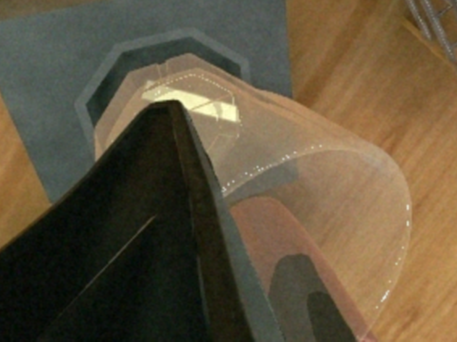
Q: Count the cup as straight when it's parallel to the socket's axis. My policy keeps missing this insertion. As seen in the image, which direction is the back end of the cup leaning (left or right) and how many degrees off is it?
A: Right, 11 degrees
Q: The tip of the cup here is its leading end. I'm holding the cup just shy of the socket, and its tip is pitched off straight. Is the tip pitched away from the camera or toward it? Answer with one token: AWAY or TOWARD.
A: AWAY
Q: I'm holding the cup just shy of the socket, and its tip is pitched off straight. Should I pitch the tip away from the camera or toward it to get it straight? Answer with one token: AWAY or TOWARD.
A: TOWARD
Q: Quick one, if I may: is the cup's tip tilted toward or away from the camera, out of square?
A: Away
